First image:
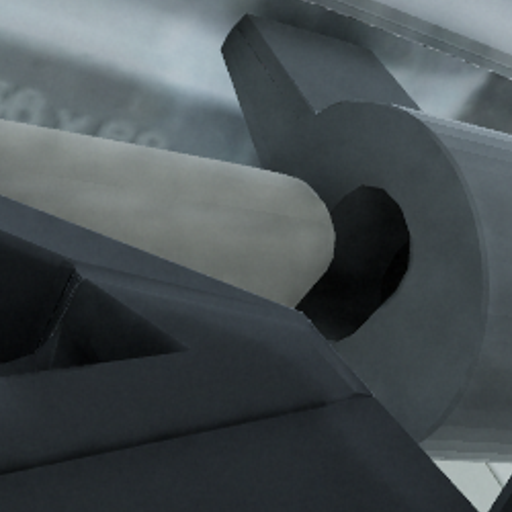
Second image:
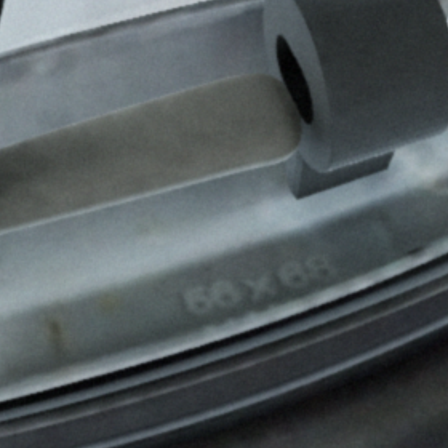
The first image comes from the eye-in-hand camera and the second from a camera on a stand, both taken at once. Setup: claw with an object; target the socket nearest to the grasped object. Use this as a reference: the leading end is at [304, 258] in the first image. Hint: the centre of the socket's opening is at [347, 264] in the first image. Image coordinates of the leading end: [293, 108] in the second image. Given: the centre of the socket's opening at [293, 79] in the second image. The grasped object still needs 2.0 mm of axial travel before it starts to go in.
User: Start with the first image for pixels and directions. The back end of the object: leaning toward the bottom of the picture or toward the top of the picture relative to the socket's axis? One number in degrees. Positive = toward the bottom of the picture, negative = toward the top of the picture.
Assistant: 0
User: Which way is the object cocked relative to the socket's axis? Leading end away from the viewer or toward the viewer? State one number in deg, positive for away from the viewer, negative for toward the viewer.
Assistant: -1
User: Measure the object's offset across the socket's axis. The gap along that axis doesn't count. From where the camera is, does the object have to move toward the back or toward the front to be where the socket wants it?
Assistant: front
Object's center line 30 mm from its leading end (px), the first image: [143, 231]
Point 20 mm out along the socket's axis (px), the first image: [242, 248]
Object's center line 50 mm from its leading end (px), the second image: [102, 164]
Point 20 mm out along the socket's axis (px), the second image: [217, 98]
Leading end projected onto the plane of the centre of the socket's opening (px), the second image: [300, 106]
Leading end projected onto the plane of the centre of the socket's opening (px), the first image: [313, 259]
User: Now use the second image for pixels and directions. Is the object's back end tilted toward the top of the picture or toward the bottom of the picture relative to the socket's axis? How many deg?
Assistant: Down, 1°
